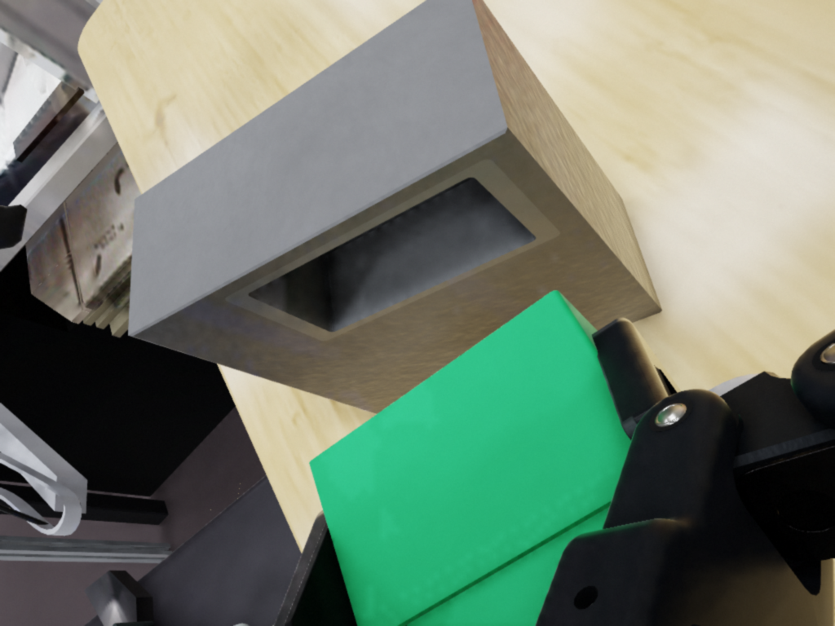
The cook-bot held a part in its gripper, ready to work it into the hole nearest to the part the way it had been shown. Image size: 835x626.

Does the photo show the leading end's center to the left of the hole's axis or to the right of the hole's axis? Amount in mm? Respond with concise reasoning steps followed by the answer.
Leading end at (460, 400), hole at (390, 267)
Gap along the axis ≈ 37.4 mm
Pushed straight in, it lands at (432, 254)
Its miss has a component of 43.5 px to the right
Scale that way ≈ 4.14 px/mm
Offset = 43.5 / 4.14 = 10.5 mm
Answer: 10.5 mm right

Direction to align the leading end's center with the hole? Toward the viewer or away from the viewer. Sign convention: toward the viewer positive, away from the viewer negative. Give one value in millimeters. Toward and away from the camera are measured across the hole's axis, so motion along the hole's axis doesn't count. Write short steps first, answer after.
Leading end at (460, 400), hole at (390, 267)
Gap along the axis ≈ 37.4 mm
Pushed straight in, it lands at (432, 254)
Its miss has a component of 5.6 px toward the viewer
Scale that way ≈ 2.16 px/mm
Offset = 5.6 / 2.16 = 2.6 mm
Answer: -2.6

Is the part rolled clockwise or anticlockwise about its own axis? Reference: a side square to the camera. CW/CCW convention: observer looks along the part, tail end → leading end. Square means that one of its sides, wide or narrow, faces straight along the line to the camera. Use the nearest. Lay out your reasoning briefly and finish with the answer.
Across its leading end, its midline runs from (351, 475) to (584, 316)
Square to the camera, that would run from (328, 463) to (593, 337)
So it's rolled about 19° anticlockwise
Answer: Anticlockwise

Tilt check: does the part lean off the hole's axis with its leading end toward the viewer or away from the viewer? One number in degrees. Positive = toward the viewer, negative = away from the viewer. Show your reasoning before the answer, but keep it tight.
If it were straight, the part would be seen about 71° from end-on
It's seen about 63° from end-on
Its tail end leans 71 - 63 = 8° toward the viewer, so its leading end points away from the viewer
Answer: -8

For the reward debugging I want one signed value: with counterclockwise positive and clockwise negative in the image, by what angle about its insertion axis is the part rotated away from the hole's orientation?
-2°

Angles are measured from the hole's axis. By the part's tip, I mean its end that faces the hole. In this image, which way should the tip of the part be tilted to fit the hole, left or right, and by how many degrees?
Right, 13 degrees

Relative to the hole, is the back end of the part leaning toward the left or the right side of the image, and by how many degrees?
Toward the right side, 13 degrees

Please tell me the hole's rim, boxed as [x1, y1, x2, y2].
[245, 175, 537, 332]

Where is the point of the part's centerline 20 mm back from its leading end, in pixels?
(500, 483)

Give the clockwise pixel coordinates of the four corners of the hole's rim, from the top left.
(245, 294), (472, 175), (537, 239), (332, 332)

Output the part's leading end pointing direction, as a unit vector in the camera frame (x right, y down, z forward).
[-0.35, -0.74, 0.57]

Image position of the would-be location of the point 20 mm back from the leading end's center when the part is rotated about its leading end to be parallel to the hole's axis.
(478, 493)

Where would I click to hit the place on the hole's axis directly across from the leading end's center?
(413, 412)
